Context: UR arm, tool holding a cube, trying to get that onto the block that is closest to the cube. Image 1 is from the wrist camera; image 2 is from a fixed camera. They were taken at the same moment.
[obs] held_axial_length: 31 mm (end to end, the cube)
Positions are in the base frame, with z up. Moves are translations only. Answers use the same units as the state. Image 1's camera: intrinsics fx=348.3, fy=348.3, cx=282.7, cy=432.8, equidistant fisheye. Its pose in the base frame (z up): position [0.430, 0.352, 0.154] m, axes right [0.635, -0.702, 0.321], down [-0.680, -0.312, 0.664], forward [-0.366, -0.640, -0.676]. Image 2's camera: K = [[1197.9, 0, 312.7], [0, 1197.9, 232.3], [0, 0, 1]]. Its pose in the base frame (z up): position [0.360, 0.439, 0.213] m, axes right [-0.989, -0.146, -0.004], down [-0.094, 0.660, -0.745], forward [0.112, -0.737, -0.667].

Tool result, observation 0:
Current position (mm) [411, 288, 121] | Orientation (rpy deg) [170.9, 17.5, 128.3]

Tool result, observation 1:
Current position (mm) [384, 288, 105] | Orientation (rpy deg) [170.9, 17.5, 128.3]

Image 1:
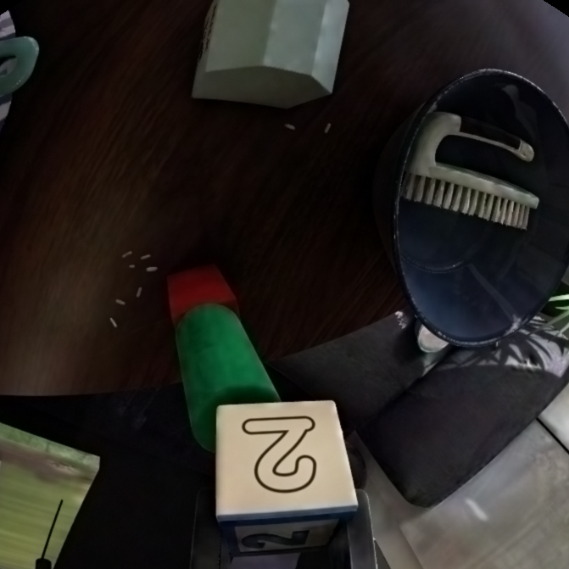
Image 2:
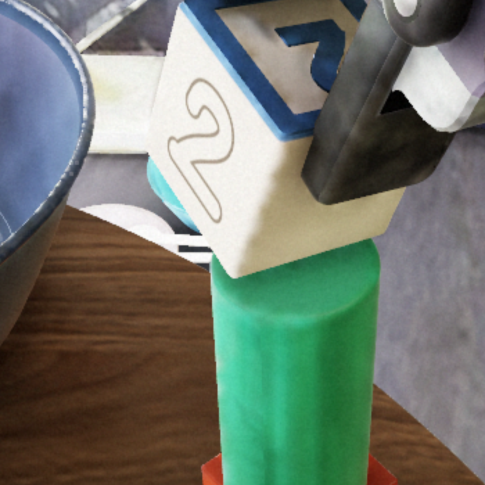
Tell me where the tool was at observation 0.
[411, 288, 121]
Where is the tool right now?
[384, 288, 105]
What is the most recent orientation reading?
[170.9, 17.5, 128.3]
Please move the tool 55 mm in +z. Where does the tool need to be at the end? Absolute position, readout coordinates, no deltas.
[384, 288, 160]
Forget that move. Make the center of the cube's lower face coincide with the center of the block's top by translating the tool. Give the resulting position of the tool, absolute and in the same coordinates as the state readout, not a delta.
[378, 294, 96]
